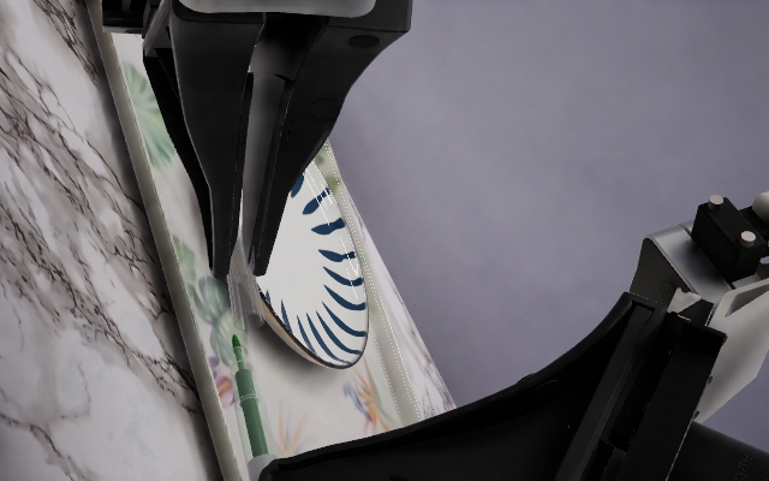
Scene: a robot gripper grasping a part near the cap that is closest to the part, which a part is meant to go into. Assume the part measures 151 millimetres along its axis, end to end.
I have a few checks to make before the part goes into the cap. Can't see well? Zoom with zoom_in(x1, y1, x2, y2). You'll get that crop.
zoom_in(150, 290, 280, 420)
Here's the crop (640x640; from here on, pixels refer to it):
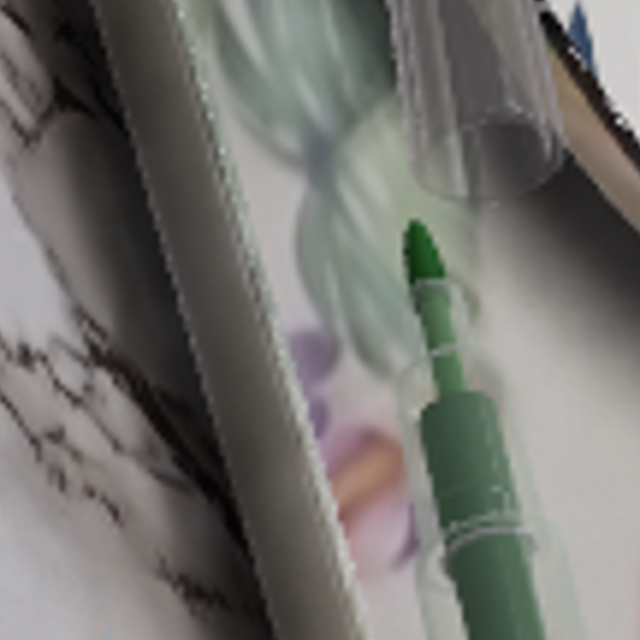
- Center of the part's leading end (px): [413, 220]
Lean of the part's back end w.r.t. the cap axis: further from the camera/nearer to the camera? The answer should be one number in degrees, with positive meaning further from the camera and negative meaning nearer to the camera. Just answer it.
-2
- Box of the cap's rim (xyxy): [426, 121, 551, 196]
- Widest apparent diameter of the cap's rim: 127 px
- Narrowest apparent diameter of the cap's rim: 72 px
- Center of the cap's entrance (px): [489, 159]
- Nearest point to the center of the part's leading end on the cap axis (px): [496, 202]
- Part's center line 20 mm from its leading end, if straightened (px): [452, 473]
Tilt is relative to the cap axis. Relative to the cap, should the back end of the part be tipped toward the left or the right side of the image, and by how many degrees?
Toward the left side, 3 degrees
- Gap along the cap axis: 3.6 mm
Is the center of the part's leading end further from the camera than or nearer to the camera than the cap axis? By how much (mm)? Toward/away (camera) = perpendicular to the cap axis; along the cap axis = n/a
0.4 mm further
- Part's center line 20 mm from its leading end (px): [468, 464]
